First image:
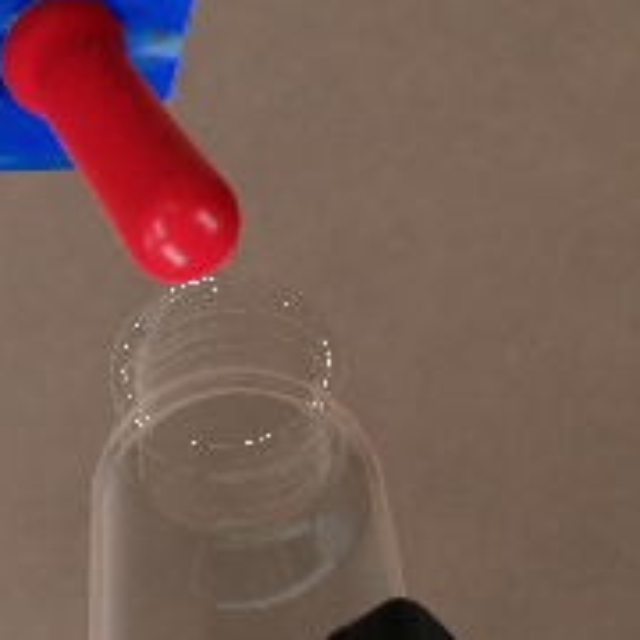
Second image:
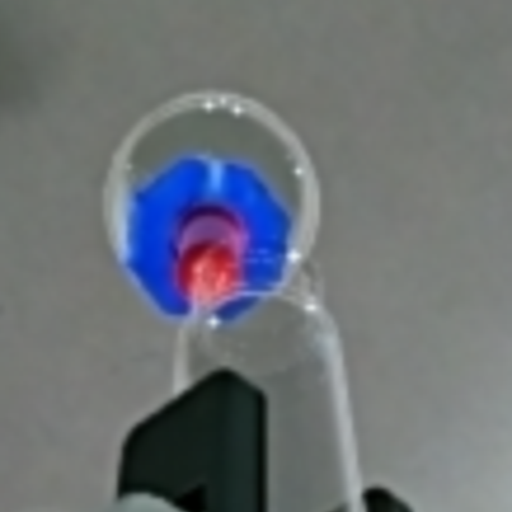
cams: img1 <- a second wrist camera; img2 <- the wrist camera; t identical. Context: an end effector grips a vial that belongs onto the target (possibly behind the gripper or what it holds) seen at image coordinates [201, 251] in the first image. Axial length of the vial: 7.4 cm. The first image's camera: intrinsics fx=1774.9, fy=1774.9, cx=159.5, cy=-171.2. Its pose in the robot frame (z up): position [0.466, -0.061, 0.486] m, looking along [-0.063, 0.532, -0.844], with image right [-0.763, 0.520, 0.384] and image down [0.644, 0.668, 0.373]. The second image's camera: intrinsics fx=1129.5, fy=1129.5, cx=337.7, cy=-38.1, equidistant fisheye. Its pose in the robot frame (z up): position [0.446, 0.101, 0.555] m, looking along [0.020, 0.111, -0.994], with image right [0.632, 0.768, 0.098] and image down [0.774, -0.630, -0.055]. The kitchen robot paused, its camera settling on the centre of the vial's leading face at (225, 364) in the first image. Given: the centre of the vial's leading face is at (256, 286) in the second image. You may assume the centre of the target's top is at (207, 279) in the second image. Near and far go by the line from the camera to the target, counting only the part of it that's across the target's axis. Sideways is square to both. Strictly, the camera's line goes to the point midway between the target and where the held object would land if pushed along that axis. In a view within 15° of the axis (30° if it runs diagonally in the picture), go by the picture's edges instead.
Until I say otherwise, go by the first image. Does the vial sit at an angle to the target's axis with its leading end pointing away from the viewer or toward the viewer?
away
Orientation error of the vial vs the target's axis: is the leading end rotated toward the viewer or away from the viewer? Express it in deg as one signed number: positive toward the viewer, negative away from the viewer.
-12
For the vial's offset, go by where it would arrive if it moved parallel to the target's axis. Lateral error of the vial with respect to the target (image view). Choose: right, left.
Left
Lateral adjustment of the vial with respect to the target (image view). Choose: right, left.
Right
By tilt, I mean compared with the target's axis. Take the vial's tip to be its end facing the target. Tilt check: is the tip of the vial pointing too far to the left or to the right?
right
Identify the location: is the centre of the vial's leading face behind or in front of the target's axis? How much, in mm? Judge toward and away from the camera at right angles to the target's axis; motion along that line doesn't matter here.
8 mm behind
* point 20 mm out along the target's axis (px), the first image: (287, 374)
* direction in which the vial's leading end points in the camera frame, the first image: [-0.02, -0.37, 0.93]
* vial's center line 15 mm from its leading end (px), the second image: (258, 337)
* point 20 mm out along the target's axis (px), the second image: (205, 306)
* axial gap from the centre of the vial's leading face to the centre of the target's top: 7 mm
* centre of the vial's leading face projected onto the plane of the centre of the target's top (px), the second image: (255, 277)
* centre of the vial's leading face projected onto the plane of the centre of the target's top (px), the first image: (196, 320)
